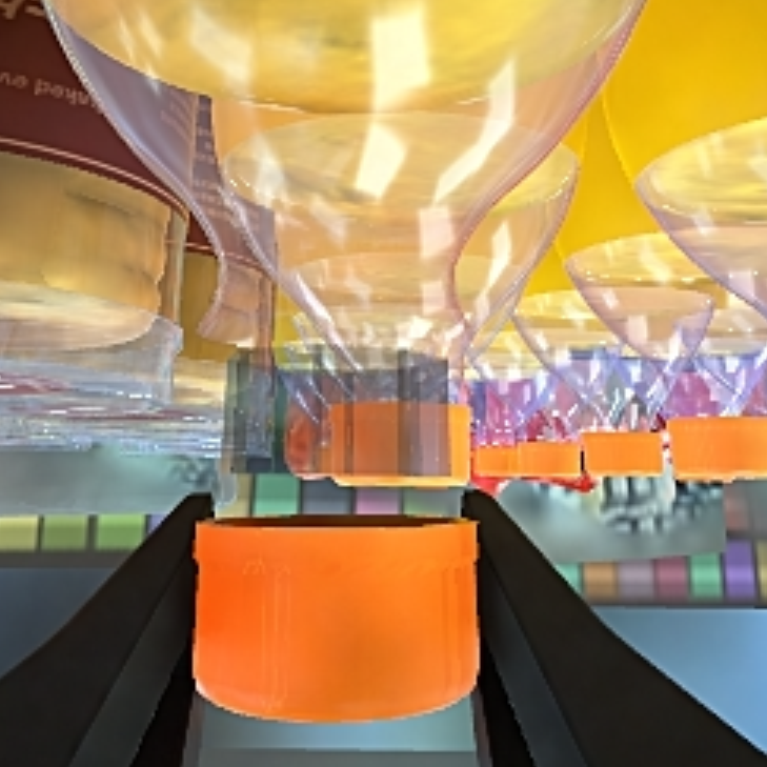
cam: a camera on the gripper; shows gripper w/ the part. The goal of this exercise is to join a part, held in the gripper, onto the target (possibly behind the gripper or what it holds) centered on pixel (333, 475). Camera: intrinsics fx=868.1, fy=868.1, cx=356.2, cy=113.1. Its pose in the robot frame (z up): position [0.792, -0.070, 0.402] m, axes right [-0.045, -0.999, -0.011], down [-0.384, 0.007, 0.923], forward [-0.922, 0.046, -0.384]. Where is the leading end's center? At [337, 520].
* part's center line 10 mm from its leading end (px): [336, 622]
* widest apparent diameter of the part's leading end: 282 px
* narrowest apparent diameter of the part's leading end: 15 px
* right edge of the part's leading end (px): [476, 519]
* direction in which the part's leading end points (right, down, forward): [0.00, -0.92, 0.38]

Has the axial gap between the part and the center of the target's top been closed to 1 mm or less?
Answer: no
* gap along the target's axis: 4.7 mm

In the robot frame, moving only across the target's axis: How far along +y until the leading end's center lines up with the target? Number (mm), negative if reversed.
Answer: 0.4

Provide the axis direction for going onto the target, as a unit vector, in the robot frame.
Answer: [0.00, 0.00, -1.00]

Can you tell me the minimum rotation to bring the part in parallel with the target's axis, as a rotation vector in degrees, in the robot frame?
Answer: [-1, 0, 0]
